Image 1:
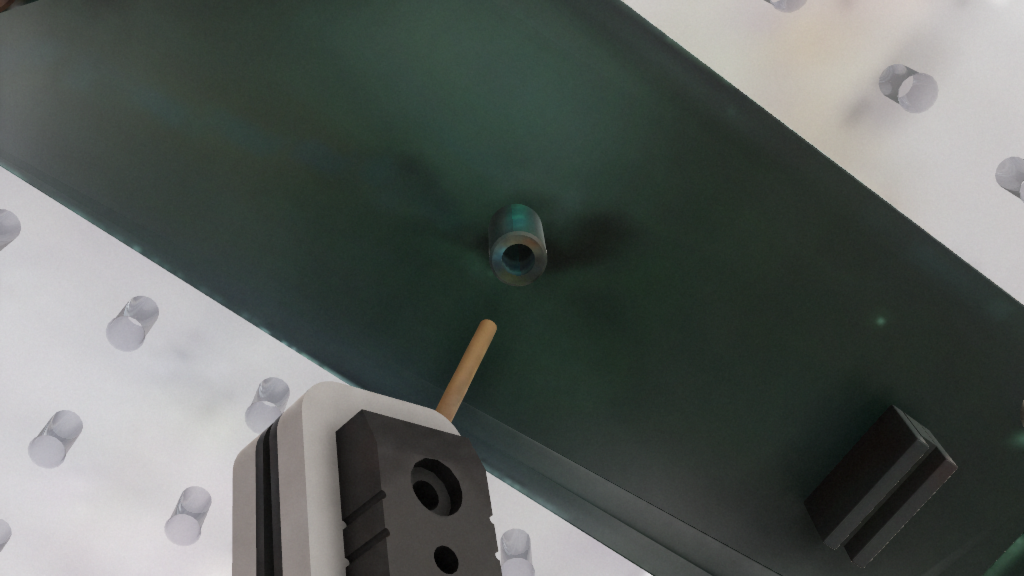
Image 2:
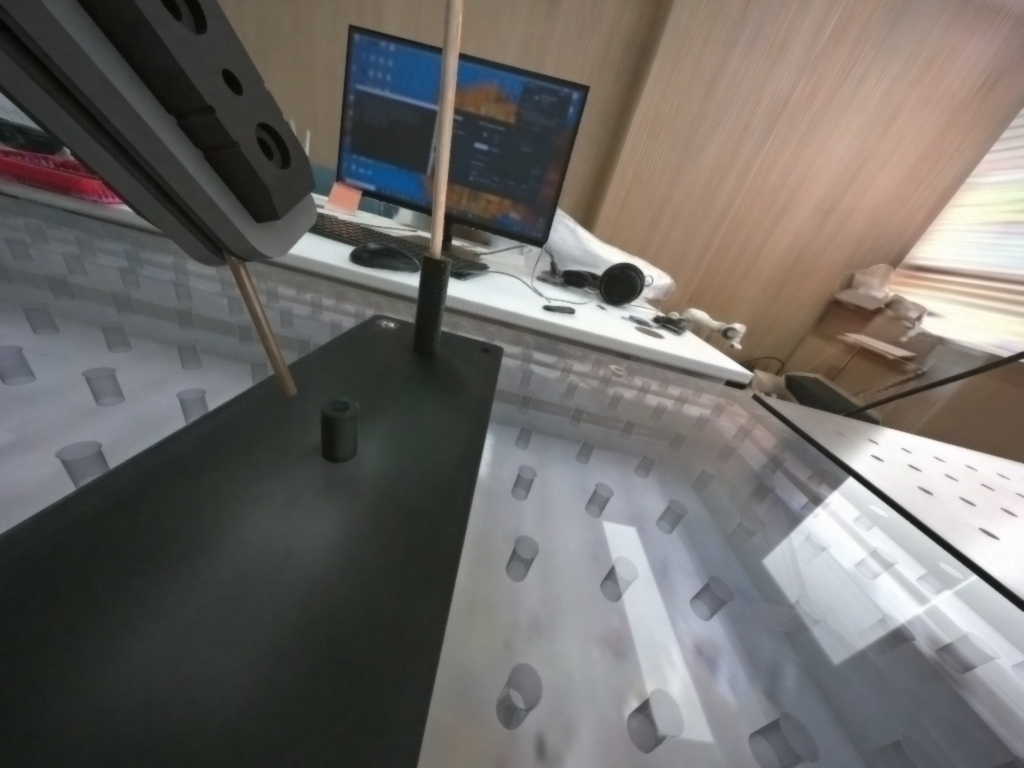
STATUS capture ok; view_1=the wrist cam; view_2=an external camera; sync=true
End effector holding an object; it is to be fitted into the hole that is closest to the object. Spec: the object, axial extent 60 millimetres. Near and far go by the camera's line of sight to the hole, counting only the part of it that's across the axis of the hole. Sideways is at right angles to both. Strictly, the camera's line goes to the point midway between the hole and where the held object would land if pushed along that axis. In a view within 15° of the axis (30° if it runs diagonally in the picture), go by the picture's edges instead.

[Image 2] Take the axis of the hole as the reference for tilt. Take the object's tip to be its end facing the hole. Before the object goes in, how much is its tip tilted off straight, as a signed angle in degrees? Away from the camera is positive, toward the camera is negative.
-17°

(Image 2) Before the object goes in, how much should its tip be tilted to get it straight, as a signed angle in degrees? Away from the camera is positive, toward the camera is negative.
+17°

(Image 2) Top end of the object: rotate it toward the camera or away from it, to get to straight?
Toward

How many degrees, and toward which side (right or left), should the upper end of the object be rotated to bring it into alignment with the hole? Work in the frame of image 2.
15° to the right

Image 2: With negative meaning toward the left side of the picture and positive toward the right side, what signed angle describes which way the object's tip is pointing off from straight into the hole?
+15°

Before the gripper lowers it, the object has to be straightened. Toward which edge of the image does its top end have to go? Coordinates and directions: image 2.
Right

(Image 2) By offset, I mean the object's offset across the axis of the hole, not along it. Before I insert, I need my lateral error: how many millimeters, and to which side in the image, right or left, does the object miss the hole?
9.3 mm, left

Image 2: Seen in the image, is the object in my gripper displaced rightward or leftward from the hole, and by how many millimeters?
Leftward, 9.3 mm
